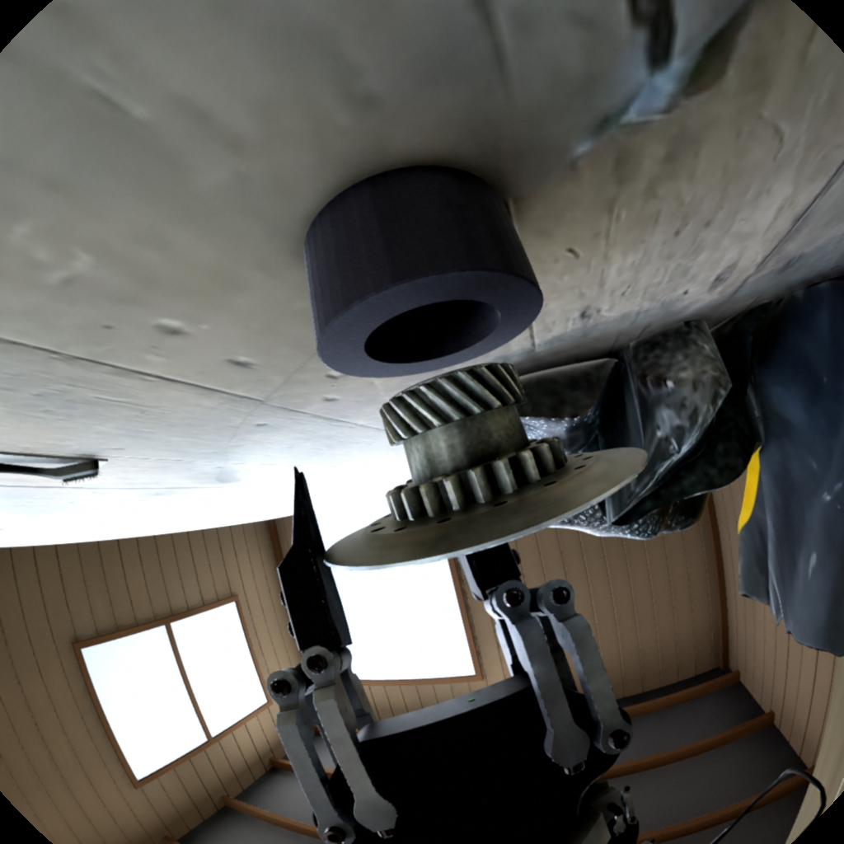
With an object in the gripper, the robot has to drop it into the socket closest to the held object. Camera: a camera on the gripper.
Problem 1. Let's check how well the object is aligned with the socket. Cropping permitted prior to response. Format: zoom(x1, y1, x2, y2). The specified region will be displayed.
zoom(230, 230, 540, 540)
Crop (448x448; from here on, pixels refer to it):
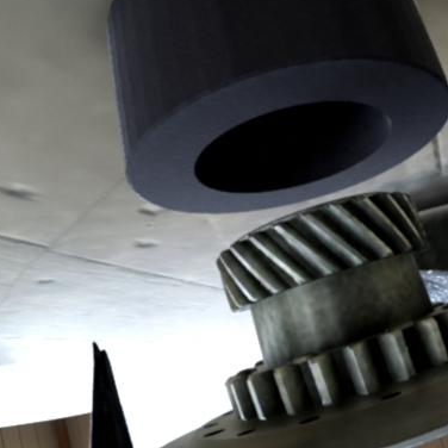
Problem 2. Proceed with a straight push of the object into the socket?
No. Swing the object's rear end 4° left and 5° toward the camera, pivoting on its leading end. Then slide it straight in.
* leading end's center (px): [312, 223]
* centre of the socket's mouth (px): [294, 153]
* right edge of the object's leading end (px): [405, 193]
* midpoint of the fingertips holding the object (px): [183, 316]
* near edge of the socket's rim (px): [281, 108]
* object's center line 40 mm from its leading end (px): [366, 389]
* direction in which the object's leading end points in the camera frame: [-0.31, -0.95, 0.10]
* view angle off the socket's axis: 67°
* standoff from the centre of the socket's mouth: 18.2 mm
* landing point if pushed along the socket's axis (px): [293, 153]
